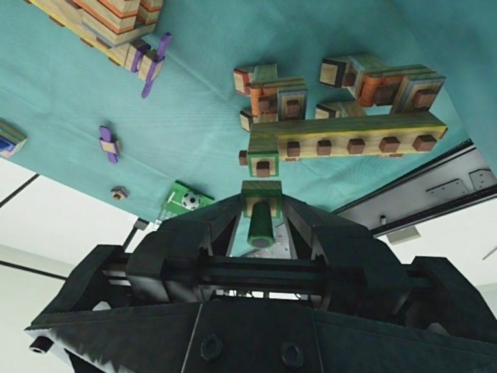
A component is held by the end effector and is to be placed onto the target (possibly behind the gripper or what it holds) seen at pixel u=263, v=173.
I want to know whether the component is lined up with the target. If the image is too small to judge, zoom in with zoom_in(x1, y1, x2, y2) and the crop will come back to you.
zoom_in(200, 120, 310, 230)
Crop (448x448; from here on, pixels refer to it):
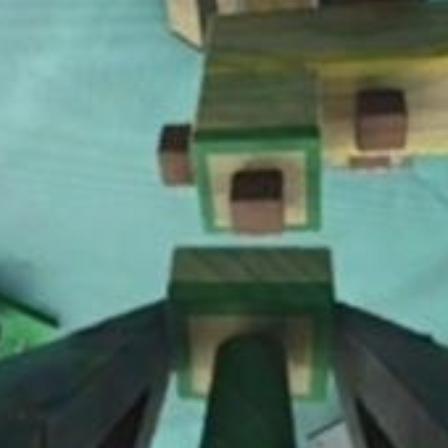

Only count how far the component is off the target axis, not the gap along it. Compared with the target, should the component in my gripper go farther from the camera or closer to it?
It should go farther from the camera.

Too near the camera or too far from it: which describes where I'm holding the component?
Too near the camera.

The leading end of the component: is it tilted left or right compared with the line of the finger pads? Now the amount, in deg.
0°

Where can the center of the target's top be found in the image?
(256, 220)

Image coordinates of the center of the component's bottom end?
(252, 297)

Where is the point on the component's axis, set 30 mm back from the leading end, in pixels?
(248, 417)

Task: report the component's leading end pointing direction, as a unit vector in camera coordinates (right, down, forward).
[0.07, -0.71, 0.71]

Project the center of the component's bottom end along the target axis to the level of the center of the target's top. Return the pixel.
(257, 200)

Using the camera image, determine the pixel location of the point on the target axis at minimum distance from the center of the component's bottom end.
(251, 316)
